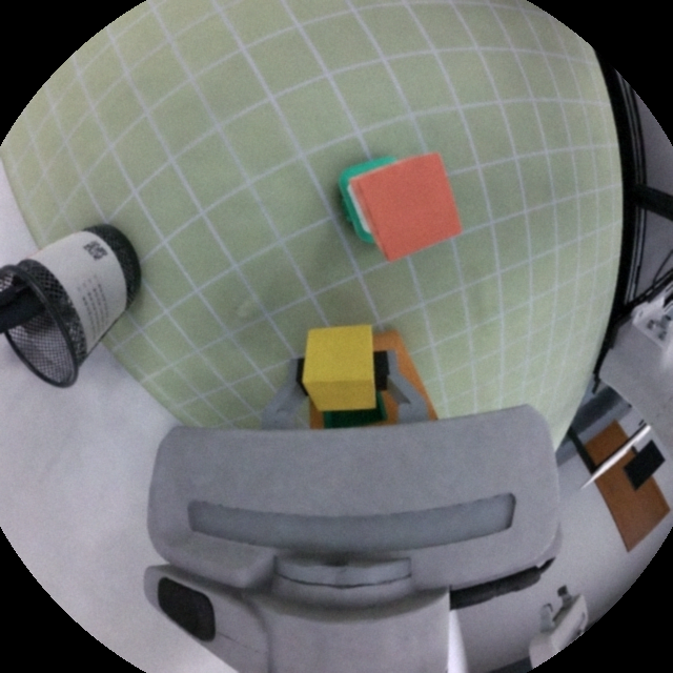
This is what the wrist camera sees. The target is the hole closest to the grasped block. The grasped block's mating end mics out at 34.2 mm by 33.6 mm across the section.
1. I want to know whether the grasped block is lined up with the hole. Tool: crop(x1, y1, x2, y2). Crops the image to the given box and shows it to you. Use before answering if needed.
crop(250, 290, 400, 440)
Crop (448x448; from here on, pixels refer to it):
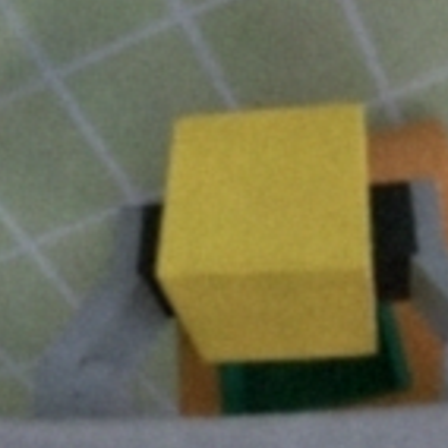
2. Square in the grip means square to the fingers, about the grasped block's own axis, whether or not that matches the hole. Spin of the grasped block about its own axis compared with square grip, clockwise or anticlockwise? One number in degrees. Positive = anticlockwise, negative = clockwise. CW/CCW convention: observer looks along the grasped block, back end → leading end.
-1.5
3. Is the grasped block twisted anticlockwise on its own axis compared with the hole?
no
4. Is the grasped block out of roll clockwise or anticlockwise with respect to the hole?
clockwise
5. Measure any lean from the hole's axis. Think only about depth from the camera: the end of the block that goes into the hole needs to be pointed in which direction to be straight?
Toward the camera
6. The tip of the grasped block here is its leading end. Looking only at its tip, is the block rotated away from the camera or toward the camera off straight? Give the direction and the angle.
Away from the camera, 16.2°
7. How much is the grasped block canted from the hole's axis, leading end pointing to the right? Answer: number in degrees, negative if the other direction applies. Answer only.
-0.7
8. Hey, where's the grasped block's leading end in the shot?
[289, 284]
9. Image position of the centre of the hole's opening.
[305, 339]
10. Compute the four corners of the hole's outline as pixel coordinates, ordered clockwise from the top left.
[219, 298], [372, 263], [406, 385], [229, 423]
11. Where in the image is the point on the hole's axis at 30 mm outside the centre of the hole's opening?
[278, 241]
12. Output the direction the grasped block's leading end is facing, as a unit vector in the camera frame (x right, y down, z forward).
[0.15, 0.61, 0.78]
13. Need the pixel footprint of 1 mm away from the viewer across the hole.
3.5
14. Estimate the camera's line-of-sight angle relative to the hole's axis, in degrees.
40.5°
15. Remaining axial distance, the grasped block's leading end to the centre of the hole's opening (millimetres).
17.9 mm
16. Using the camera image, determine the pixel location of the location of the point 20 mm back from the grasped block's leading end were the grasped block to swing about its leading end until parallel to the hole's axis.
[269, 211]
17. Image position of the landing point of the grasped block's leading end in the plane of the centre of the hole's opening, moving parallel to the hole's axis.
[305, 339]
